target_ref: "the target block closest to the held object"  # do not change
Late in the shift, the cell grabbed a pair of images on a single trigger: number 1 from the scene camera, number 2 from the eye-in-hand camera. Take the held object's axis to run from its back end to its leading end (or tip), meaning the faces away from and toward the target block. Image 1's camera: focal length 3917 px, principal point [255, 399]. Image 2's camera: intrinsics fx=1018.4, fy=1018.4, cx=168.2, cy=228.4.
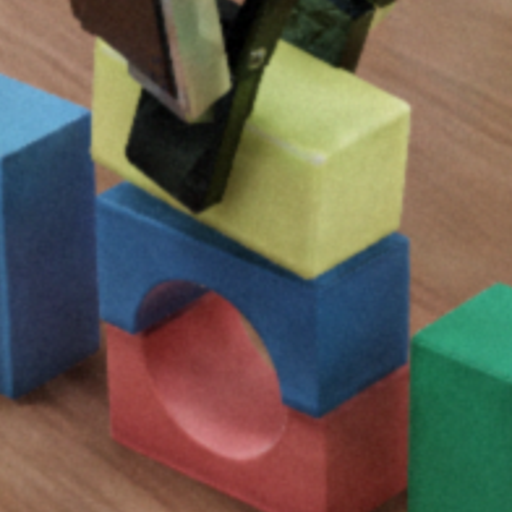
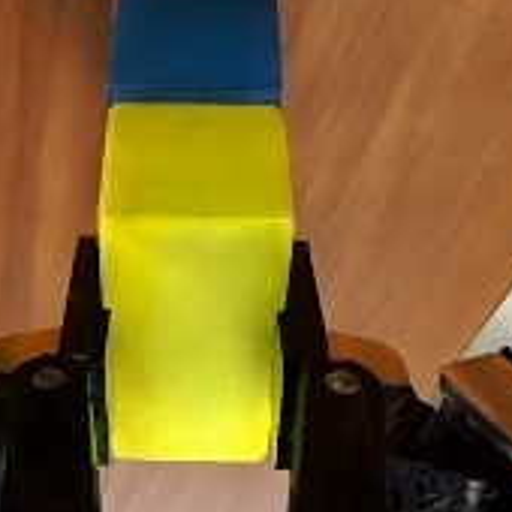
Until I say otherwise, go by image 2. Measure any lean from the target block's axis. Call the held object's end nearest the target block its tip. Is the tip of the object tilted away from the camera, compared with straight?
Yes

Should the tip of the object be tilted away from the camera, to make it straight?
No

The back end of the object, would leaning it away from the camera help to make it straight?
Yes

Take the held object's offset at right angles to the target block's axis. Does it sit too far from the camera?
Yes.

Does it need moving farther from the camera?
No.
